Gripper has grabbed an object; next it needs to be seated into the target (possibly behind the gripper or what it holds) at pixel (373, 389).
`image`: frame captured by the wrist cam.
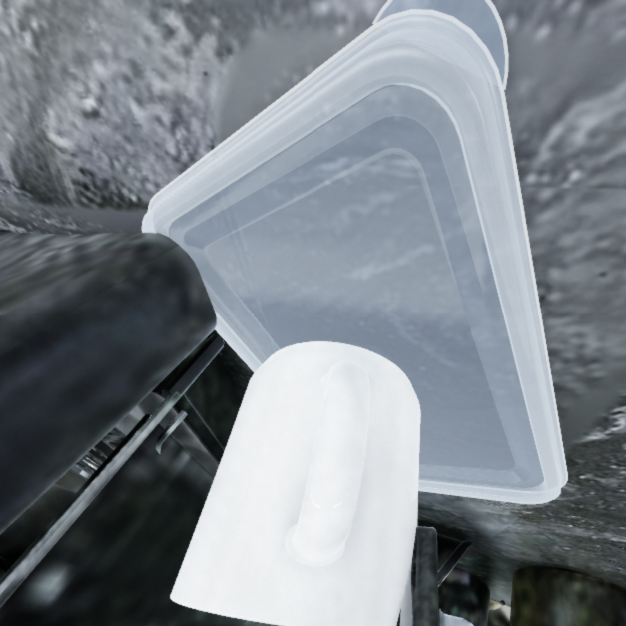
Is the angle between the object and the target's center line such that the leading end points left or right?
Left
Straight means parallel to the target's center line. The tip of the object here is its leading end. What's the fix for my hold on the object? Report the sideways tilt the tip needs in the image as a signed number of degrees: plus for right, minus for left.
14°
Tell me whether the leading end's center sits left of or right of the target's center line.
Left
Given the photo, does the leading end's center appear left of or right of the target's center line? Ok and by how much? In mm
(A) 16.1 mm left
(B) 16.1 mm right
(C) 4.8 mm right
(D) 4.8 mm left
A
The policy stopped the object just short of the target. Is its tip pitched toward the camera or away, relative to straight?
Its tip is pitched toward the camera.
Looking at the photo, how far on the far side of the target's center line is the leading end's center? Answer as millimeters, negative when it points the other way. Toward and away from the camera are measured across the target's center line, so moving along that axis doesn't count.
-4.6
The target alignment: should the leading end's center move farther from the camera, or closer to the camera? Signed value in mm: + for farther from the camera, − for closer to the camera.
4.6
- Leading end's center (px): (338, 386)
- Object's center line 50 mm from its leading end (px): (318, 494)
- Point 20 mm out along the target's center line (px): (360, 421)
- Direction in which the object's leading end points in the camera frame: [0.12, -0.85, 0.51]
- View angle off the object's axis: 60 deg
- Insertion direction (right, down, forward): [0.34, -0.74, 0.58]
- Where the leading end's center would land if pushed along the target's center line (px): (346, 370)
